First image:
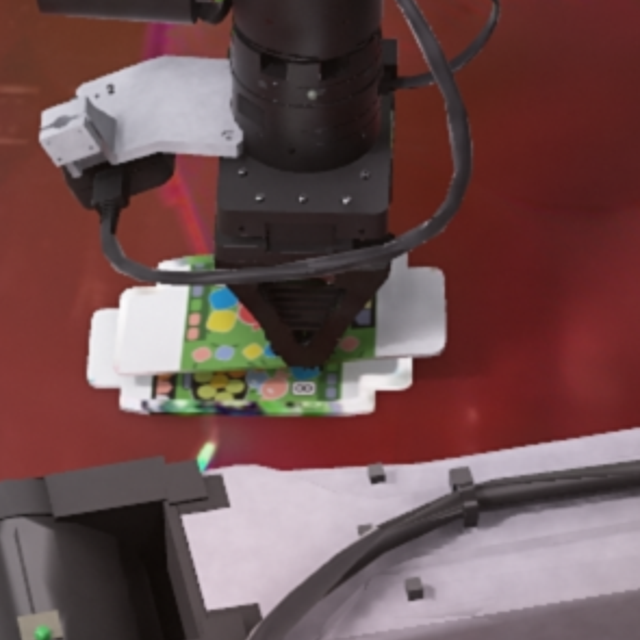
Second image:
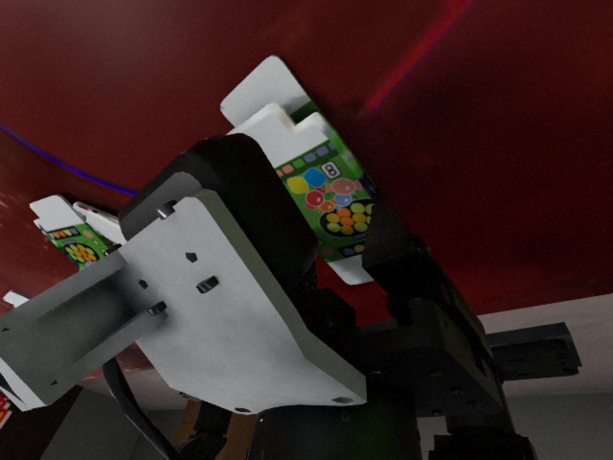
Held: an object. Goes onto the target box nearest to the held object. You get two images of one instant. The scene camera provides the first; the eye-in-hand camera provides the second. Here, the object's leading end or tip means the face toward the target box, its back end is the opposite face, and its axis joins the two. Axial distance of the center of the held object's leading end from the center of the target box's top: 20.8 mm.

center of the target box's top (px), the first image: (249, 358)
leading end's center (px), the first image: (279, 309)
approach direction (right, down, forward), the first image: [0.10, 0.74, 0.67]
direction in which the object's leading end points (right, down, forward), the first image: [0.20, 0.66, 0.72]
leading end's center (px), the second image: (330, 208)
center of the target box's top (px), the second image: (311, 178)
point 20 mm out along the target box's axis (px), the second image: (307, 198)
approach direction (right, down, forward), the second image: [0.13, -0.71, 0.69]
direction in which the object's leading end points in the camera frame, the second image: [0.27, -0.69, 0.68]
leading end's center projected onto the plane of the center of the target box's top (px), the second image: (332, 186)
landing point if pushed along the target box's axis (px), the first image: (281, 345)
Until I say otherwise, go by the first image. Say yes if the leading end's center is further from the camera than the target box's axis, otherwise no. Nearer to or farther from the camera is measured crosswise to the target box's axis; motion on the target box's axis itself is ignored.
yes
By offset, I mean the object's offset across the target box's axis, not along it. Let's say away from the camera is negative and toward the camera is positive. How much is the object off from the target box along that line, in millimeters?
-6.6 mm
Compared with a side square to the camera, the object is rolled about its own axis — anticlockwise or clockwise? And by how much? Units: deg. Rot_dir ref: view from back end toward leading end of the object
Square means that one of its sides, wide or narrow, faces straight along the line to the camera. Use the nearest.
9 deg clockwise
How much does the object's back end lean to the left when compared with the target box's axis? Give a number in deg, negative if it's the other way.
6
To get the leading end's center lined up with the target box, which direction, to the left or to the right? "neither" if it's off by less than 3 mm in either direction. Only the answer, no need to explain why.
left
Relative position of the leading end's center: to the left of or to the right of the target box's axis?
right
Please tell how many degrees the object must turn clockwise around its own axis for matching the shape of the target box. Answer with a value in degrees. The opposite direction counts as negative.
1
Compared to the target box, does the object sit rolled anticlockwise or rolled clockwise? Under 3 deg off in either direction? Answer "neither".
neither
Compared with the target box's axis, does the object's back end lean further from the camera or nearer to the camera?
nearer
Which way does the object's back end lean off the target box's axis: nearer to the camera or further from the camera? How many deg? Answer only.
5 deg nearer
